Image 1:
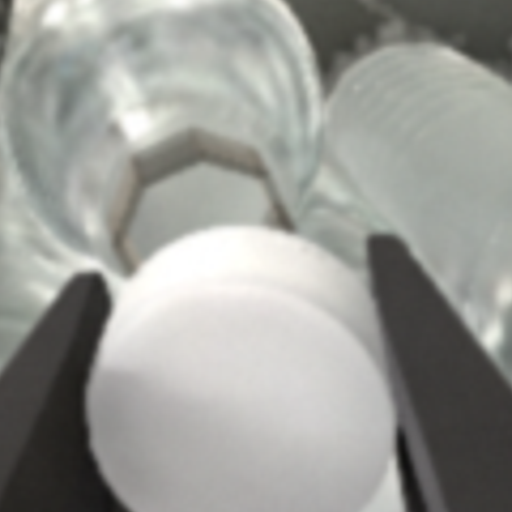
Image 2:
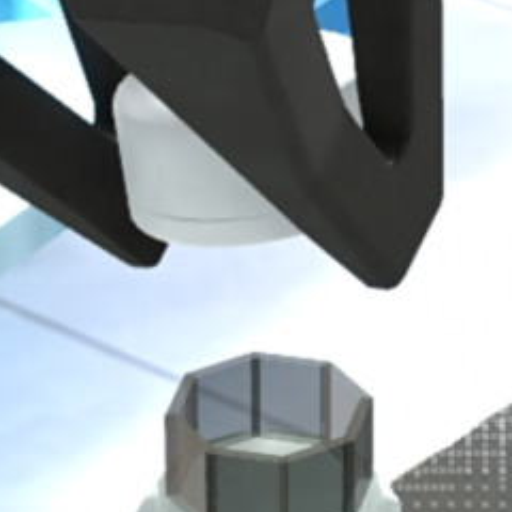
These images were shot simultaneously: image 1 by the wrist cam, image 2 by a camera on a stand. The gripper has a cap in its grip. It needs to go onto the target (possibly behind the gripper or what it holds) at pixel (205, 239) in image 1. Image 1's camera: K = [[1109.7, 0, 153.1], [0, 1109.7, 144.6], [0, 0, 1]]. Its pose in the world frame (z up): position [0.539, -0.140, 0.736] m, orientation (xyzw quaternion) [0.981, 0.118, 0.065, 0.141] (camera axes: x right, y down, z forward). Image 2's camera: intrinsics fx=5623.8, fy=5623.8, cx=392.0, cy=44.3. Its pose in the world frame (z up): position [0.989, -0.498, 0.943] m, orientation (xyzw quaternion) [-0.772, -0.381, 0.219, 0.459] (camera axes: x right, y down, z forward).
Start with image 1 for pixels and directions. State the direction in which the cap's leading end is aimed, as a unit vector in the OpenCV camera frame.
[0.13, -0.27, 0.95]
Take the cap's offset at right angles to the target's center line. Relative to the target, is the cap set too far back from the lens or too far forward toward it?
Too far back from the lens, 1.6 mm.
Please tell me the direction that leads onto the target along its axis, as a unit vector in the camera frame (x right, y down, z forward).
[-0.09, -0.29, 0.95]
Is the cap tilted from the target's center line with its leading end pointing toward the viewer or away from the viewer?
Away
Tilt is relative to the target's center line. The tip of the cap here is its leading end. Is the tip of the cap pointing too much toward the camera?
No
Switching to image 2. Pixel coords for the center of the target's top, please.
(269, 406)
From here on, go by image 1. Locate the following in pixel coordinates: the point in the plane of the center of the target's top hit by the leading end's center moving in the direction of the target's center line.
(207, 251)
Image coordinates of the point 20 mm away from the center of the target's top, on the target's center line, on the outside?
(231, 308)
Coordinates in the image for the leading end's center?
(246, 356)
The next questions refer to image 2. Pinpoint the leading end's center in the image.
(262, 195)
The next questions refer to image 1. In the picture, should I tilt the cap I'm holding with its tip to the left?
Yes
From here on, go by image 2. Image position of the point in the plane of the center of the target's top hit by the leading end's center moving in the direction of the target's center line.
(262, 413)
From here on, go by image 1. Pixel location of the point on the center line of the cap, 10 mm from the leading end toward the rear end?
(240, 405)
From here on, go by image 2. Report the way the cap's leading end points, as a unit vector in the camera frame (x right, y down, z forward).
[0.16, 0.93, 0.34]
